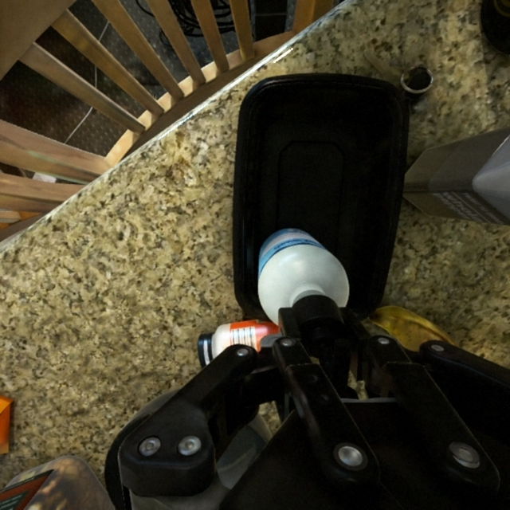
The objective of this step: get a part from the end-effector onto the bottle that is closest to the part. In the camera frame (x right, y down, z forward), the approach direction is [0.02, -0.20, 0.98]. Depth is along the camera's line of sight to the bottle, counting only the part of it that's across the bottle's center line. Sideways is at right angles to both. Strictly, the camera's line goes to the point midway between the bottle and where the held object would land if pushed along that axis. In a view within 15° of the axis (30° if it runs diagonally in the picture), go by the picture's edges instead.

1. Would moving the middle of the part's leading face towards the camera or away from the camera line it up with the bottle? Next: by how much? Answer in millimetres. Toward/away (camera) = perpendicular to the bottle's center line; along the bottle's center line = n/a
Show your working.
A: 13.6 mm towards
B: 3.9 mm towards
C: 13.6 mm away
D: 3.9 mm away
Leading end at (313, 313), bottle at (311, 308)
Gap along the axis ≈ 17.2 mm
Pushed straight on, it lands at (308, 302)
Its miss has a component of 5.9 px towards the camera
Scale that way ≈ 1.53 px/mm
Offset = 5.9 / 1.53 = 3.9 mm
So: D
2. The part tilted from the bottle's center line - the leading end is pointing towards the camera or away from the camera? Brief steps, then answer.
If it were straight, the part would be seen about 25° from end-on
It's seen about 41° from end-on
Its back end leans 41 - 25 = 16° away from the camera, so its leading end points towards the camera
So: Towards
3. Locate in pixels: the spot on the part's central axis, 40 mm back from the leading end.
(330, 373)
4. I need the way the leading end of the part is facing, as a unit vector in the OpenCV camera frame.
[-0.01, -0.48, 0.88]
